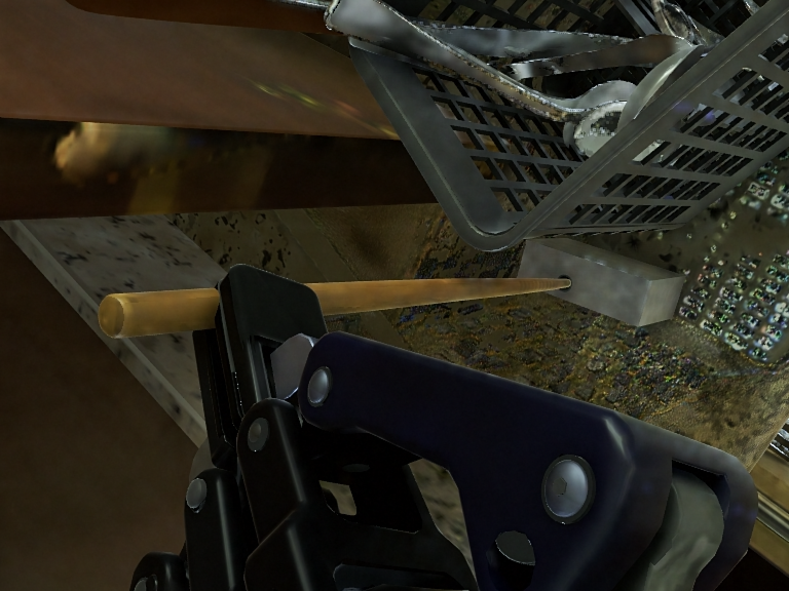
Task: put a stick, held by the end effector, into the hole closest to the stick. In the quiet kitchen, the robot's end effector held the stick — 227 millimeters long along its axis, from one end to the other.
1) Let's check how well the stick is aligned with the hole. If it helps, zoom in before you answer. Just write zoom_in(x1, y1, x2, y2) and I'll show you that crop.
zoom_in(510, 240, 620, 350)
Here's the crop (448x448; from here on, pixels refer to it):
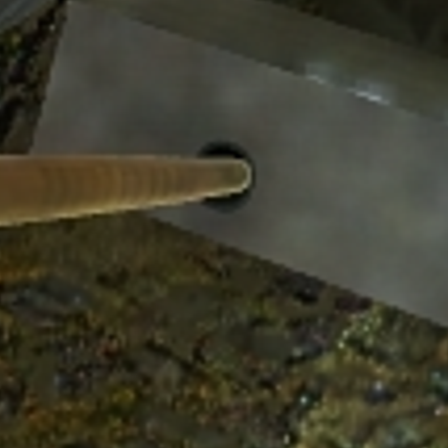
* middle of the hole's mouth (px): x=223, y=176
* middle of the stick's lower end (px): x=236, y=174
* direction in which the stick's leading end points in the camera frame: [0.53, -0.04, 0.84]
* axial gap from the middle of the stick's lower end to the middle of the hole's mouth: 1 mm
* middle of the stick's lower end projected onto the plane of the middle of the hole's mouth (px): x=241, y=174
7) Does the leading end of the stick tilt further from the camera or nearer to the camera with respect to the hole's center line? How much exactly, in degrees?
6° further
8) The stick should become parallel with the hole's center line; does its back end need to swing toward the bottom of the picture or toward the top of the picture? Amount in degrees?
1° down
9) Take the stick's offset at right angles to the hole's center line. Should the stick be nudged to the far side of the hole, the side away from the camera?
Yes
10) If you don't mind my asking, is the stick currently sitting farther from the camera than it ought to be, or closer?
closer
